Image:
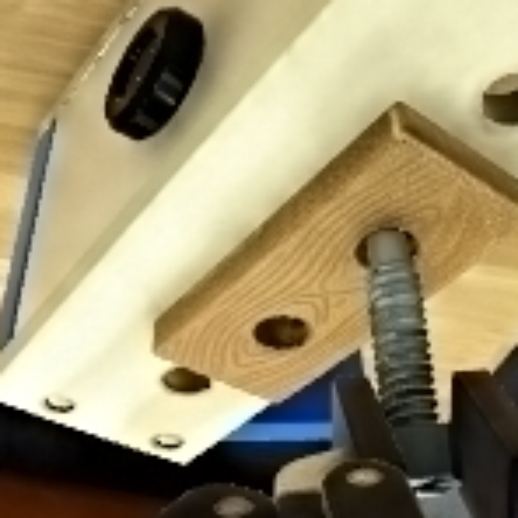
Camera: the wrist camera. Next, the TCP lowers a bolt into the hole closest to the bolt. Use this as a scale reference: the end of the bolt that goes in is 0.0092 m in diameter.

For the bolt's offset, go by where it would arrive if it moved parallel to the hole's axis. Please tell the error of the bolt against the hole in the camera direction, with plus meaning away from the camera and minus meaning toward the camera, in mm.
-6.7 mm

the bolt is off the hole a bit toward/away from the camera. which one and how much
toward, 6.7 mm

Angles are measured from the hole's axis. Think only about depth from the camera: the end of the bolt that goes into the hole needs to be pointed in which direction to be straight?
Away from the camera
